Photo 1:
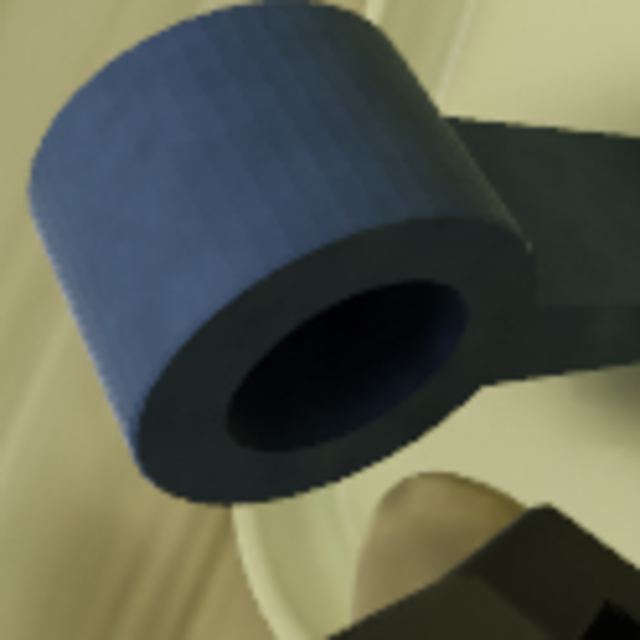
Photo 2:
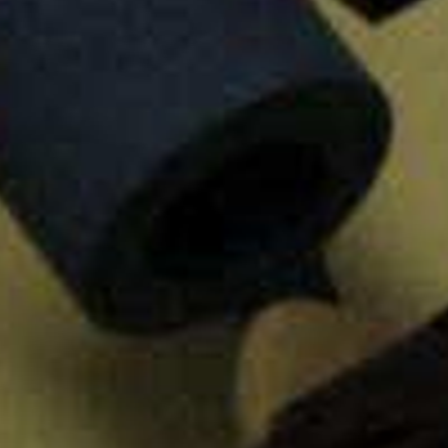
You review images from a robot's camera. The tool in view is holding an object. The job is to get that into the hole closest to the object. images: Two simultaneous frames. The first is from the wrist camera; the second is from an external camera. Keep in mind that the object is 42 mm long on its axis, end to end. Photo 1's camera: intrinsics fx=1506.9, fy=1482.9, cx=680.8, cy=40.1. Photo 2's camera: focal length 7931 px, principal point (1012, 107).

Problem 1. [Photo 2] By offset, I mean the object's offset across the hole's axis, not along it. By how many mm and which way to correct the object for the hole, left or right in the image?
4 mm right

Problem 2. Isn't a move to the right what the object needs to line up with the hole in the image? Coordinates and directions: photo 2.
Yes

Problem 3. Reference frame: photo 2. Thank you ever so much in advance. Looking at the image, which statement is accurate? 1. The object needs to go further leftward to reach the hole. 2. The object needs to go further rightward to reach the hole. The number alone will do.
2

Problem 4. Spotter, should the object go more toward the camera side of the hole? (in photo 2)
Yes

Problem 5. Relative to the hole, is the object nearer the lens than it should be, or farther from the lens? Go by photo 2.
Farther

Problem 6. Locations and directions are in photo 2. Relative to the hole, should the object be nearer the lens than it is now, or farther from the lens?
Nearer

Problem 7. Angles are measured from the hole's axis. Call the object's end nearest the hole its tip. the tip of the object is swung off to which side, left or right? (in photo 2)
right

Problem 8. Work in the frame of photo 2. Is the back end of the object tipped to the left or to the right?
left

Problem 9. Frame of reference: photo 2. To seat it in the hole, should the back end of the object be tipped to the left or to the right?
right
